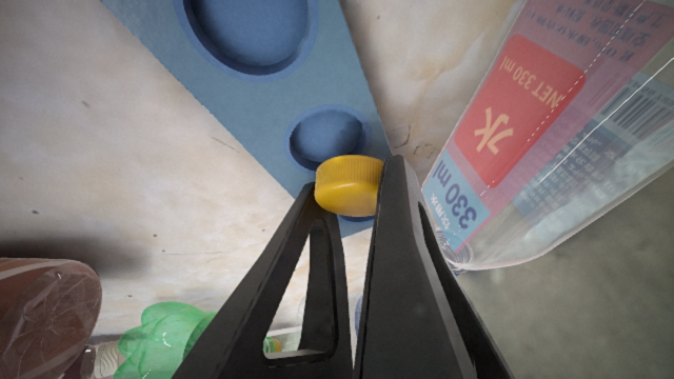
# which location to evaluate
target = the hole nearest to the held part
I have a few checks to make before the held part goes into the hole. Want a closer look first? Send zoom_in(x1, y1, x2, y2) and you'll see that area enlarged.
zoom_in(260, 80, 480, 300)
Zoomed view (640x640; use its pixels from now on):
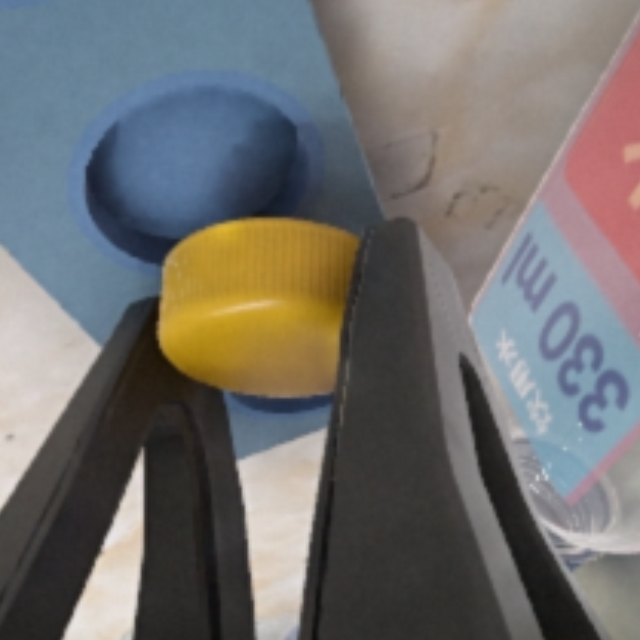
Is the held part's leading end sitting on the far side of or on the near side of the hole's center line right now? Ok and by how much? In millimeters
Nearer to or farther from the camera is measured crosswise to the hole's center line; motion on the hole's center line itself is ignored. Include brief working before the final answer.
Leading end at (276, 281), hole at (198, 187)
Gap along the axis ≈ 15.8 mm
Pushed straight in, it lands at (252, 203)
Its miss has a component of 30.2 px to the far side
Scale that way ≈ 5.38 px/mm
Offset = 30.2 / 5.38 = 5.6 mm
Answer: 5.6 mm to the far side
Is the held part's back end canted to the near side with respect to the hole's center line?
no
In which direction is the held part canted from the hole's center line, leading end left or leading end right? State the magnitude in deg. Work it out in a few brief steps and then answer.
Leading end at (276, 281)
10 mm back along its center line: (273, 350)
If it were straight, that would be at (294, 339)
The difference has a component of 23.3 px left
At about 8.08 px/mm, that's 23.3 / 8.08 = 2.9 mm
Its back end leans asin(2.9 / 10) = 17° that way, so its leading end points right
Answer: 17° right
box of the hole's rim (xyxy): [84, 86, 308, 267]
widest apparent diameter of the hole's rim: 226 px
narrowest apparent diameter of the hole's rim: 178 px
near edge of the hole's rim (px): (169, 91)
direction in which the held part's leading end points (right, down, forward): [0.08, -0.89, 0.44]
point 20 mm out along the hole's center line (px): (223, 290)
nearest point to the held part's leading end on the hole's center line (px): (217, 266)
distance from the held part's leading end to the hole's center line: 8.8 mm
